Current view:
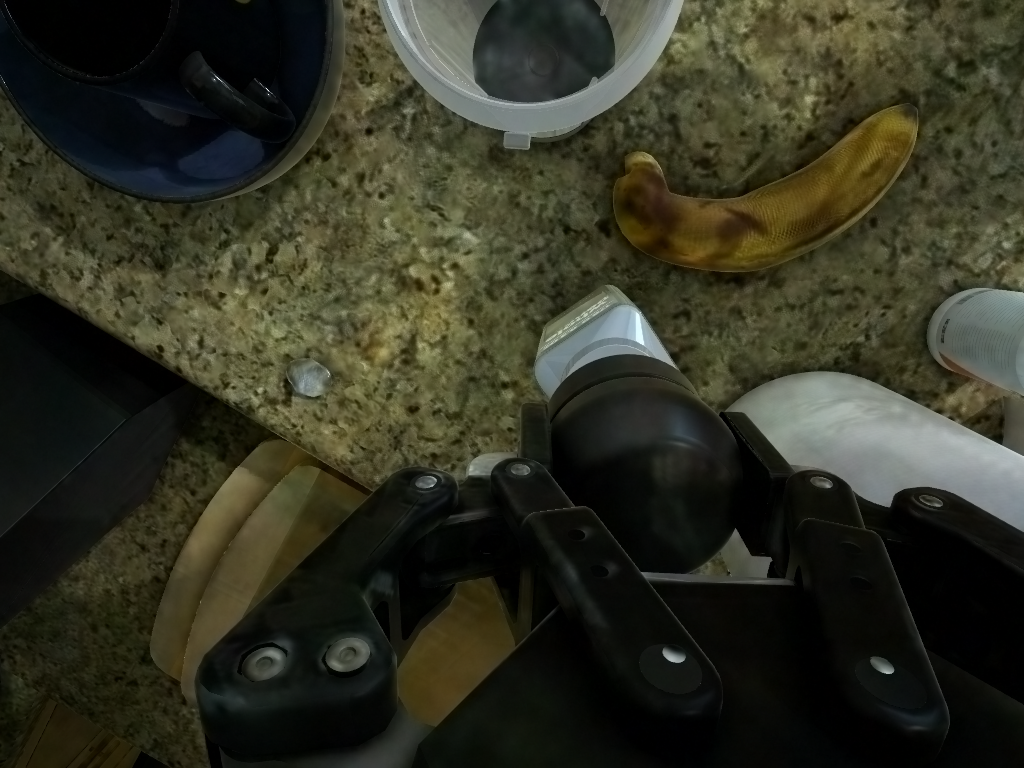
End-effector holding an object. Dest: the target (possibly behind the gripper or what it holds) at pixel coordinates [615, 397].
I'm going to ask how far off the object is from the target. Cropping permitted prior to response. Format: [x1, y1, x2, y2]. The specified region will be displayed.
[450, 220, 830, 600]
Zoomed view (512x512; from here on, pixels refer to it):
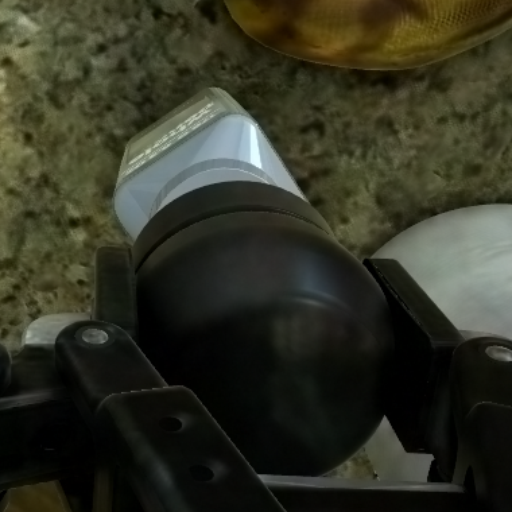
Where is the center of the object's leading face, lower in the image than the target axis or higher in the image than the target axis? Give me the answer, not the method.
higher
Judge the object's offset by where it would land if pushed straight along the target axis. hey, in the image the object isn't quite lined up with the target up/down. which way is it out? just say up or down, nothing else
up
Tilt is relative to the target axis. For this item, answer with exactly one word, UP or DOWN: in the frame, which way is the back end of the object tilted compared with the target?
DOWN
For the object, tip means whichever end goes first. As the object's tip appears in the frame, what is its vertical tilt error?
Tip tilted up
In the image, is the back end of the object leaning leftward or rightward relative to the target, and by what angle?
Rightward, 3.9°
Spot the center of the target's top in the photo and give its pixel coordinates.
(222, 239)
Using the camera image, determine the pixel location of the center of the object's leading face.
(231, 278)
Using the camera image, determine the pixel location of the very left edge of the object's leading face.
(123, 278)
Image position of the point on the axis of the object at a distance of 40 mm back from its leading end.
(264, 393)
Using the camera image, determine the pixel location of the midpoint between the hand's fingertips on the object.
(240, 291)
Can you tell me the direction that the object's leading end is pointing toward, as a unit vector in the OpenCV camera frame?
[0.02, -0.45, 0.89]
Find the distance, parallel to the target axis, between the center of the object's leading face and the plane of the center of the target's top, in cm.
5.88 cm
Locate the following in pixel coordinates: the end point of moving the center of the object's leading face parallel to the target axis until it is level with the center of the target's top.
(213, 216)
